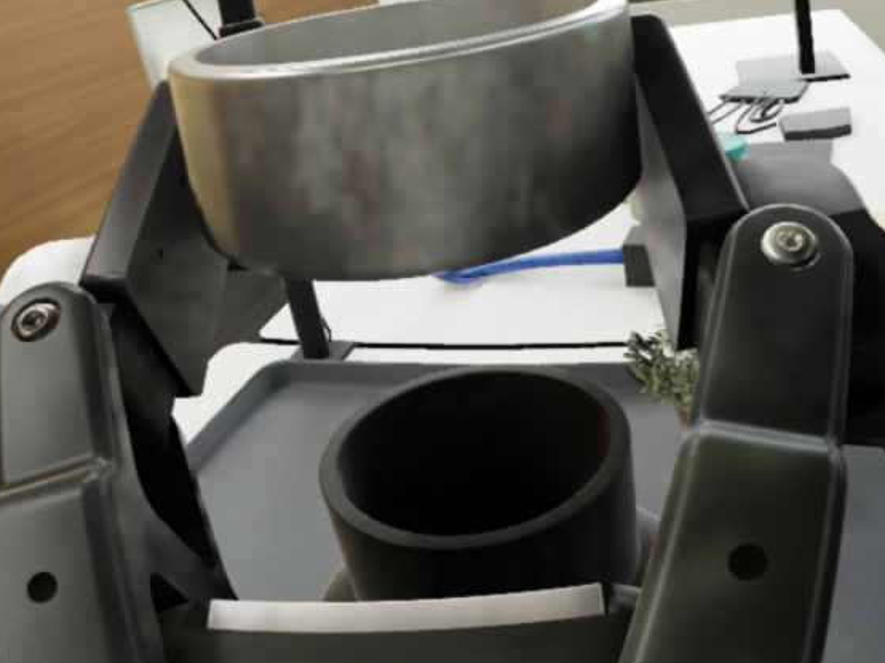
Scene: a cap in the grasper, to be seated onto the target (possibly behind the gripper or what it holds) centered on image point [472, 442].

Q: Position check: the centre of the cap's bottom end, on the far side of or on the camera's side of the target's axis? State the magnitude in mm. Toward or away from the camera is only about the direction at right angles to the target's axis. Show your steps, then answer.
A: Lower end at (421, 191), target at (472, 442)
Gap along the axis ≈ 44.0 mm
Pushed straight on, it lands at (474, 465)
Its miss has a component of 23.0 px towards the camera
Scale that way ≈ 3.82 px/mm
Offset = 23.0 / 3.82 = 6.0 mm
Answer: camera's side, 6.0 mm
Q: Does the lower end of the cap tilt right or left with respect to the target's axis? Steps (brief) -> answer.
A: Lower end at (421, 191)
20 mm back along its center line: (398, 36)
If it were straight, that would be at (393, 37)
The difference has a component of 4.9 px right
At about 8.17 px/mm, that's 4.9 / 8.17 = 0.6 mm
Its tail end leans asin(0.6 / 20) = 2° that way, so its lower end points left
Answer: left
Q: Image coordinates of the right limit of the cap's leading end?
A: (633, 155)
